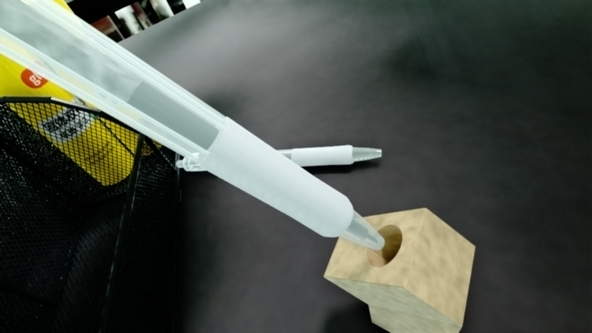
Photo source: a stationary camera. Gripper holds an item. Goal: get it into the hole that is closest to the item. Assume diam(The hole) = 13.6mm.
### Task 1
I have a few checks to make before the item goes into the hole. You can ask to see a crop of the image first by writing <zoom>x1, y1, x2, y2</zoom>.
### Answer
<zoom>270, 140, 450, 320</zoom>
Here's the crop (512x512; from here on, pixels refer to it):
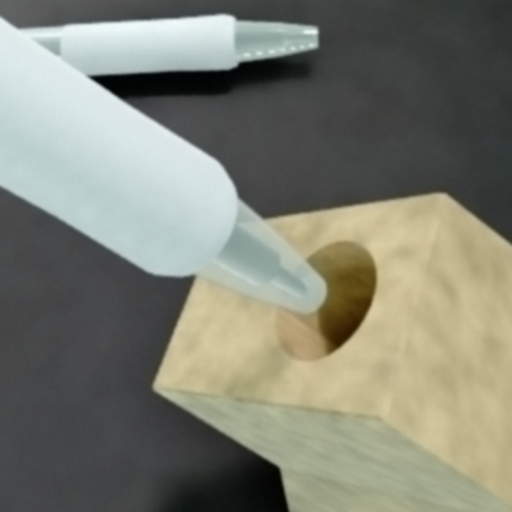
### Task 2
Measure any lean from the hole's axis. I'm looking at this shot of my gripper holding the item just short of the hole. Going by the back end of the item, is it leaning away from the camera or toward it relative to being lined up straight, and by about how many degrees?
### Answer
Toward the camera, 11°
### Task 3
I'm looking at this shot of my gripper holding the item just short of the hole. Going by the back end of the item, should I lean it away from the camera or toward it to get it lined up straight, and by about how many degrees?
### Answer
Away from the camera, 11°
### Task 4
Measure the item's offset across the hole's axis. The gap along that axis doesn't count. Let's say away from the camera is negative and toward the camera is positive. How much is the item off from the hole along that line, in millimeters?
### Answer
+0.7 mm
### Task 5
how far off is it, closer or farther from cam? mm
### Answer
closer, 0.7 mm
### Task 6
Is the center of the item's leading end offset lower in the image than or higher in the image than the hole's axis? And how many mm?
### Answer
0.4 mm lower
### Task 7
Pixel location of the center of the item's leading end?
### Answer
[308, 293]
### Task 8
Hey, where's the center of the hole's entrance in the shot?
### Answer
[323, 299]
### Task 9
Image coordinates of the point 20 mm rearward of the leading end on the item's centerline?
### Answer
[171, 208]
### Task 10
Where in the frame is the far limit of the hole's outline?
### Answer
[290, 276]
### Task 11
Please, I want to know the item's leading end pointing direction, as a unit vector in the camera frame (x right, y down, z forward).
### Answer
[0.75, 0.50, 0.44]
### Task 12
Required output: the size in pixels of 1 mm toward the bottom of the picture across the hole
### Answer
9.8
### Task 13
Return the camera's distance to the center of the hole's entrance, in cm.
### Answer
9.3 cm
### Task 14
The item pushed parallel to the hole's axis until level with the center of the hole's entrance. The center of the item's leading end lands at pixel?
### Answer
[324, 304]
